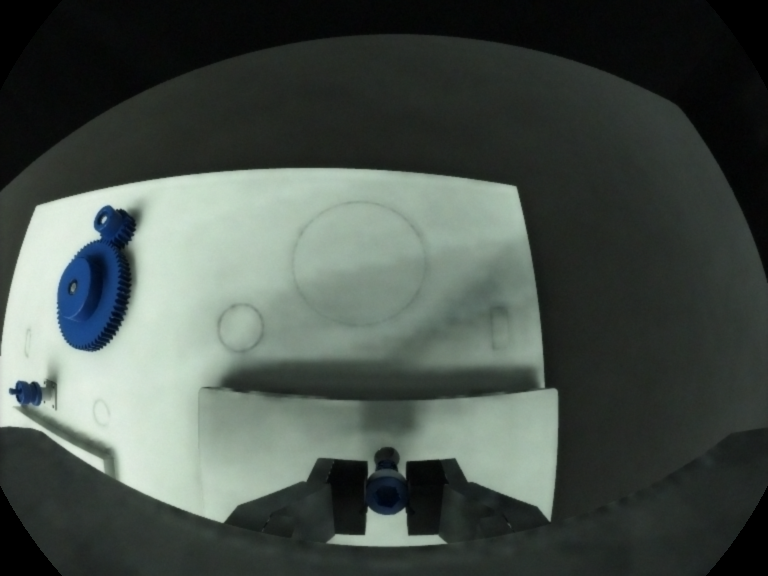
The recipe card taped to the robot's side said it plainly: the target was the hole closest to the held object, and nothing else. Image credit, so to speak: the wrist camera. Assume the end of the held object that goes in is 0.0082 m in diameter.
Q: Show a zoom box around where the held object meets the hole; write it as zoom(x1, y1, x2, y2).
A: zoom(350, 400, 450, 500)
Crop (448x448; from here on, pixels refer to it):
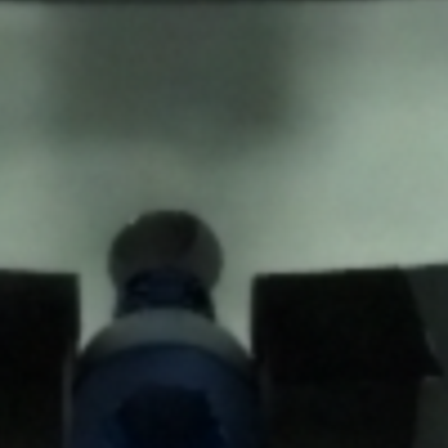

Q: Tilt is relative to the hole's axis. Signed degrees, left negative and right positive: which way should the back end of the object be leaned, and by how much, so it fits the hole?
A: +5.7°

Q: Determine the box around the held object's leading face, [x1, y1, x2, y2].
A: [114, 264, 214, 354]

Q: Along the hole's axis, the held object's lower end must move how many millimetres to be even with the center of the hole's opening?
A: 0.5 mm

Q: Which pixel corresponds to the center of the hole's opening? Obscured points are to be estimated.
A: (165, 262)

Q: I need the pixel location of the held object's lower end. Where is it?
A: (164, 309)

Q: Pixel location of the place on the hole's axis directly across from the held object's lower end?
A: (166, 264)

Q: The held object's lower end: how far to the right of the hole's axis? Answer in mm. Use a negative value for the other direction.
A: -1.5

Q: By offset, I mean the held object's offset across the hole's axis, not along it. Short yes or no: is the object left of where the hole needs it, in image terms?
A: Yes

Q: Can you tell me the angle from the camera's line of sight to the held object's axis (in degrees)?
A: 16.9

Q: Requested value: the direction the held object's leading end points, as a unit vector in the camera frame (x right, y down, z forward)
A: [0.02, 0.31, 0.95]

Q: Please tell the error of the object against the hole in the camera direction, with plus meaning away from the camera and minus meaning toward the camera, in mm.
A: +3.8 mm

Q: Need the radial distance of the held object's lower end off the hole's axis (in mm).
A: 4.1
